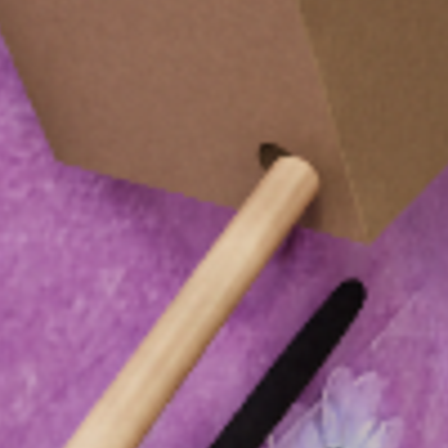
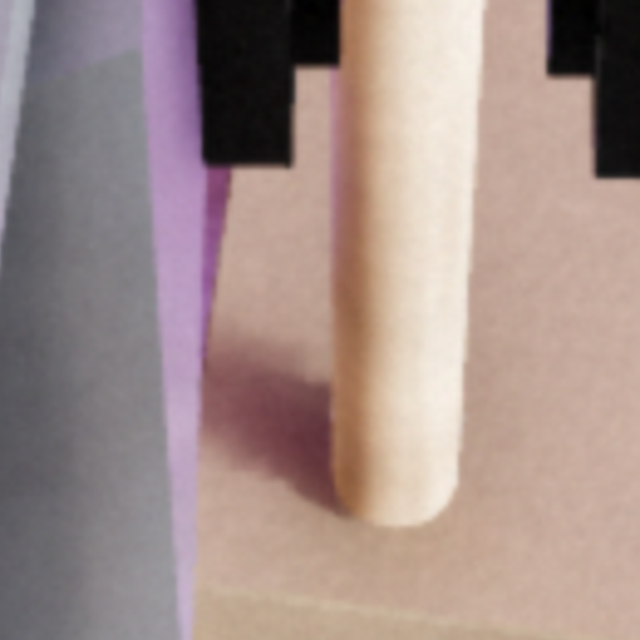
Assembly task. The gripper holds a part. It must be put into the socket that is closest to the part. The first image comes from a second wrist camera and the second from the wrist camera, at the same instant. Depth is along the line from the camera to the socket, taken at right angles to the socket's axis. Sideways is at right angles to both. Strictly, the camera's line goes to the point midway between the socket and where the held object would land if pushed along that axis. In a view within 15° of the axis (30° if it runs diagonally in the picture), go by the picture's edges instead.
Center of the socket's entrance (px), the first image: (278, 164)
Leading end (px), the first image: (298, 174)
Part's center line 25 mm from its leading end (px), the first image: (217, 286)
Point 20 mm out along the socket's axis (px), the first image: (195, 241)
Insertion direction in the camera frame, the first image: [0.64, -0.62, 0.45]
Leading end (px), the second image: (394, 472)
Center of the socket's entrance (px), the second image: (397, 411)
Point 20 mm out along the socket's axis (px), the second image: (426, 225)
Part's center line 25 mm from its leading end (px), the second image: (399, 300)
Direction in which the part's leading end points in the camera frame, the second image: [-0.06, 0.28, 0.96]
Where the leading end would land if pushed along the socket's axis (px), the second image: (393, 483)
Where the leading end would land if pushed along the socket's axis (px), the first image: (303, 169)
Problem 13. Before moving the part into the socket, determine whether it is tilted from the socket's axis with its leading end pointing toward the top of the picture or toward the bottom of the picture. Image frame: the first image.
Up
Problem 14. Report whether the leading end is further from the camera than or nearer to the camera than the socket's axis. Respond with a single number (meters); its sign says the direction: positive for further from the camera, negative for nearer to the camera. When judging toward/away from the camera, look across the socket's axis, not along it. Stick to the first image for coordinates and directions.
-0.0041
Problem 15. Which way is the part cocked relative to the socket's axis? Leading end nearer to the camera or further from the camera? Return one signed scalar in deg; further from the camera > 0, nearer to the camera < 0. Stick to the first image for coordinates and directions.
5
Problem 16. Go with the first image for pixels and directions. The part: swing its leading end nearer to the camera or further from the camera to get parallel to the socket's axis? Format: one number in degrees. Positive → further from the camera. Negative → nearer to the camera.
-5
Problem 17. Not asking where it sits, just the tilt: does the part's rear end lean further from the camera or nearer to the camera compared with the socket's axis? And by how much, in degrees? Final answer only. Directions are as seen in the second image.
Nearer, 10 degrees
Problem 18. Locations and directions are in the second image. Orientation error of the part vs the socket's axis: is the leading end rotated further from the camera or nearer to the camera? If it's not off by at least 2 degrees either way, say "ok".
Further
